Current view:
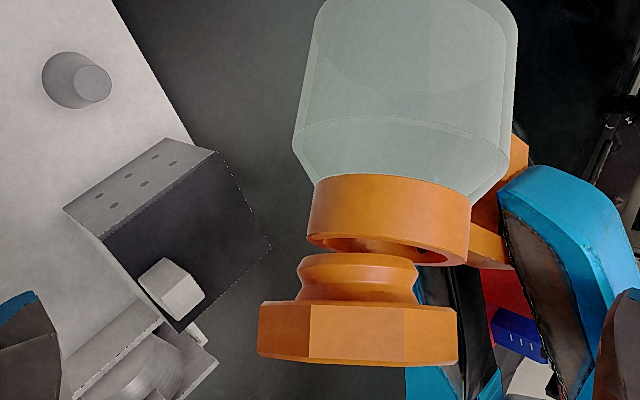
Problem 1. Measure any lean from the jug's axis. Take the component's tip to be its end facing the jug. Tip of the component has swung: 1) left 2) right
1
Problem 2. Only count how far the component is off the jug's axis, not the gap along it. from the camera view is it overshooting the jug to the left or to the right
to the left
